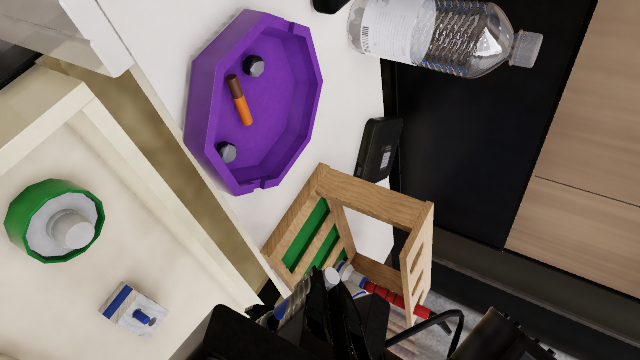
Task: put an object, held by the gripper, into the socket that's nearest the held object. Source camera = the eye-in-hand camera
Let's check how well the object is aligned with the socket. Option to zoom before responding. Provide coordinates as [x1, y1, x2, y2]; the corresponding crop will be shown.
[230, 260, 330, 360]
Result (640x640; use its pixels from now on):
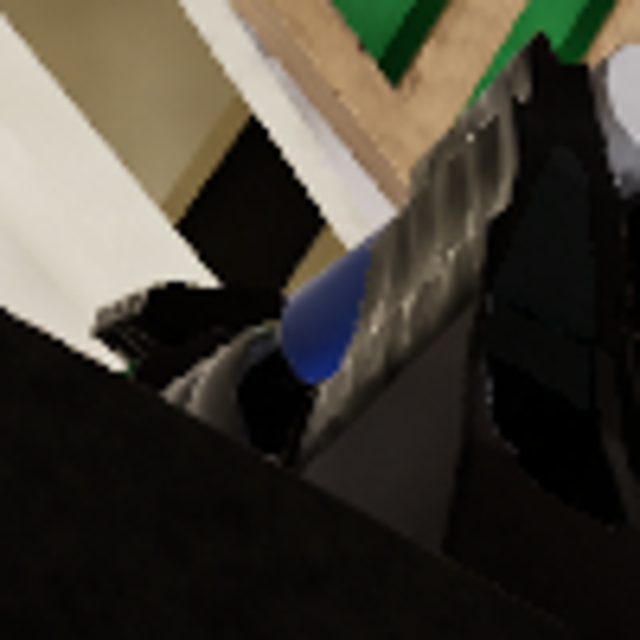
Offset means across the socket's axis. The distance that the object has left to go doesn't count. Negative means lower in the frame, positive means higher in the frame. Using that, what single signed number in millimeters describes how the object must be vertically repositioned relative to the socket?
-1.9 mm
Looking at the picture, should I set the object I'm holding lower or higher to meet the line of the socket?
lower
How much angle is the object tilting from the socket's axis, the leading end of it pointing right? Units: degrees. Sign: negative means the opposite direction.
-10
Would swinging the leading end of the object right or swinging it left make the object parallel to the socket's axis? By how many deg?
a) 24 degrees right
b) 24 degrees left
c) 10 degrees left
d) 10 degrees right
d
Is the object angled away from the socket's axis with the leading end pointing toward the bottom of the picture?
yes
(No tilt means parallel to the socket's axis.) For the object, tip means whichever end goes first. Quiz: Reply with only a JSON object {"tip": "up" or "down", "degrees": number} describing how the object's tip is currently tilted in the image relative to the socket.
{"tip": "down", "degrees": 9}
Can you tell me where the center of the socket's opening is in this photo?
[298, 399]
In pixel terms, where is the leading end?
[319, 341]
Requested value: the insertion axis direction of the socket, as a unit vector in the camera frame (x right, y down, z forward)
[-0.45, 0.50, 0.74]
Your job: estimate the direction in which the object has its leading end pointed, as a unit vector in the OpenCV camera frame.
[-0.60, 0.58, 0.56]
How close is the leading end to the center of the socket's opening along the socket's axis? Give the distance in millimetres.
10.0 mm
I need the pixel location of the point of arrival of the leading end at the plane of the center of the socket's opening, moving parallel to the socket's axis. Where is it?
[274, 372]
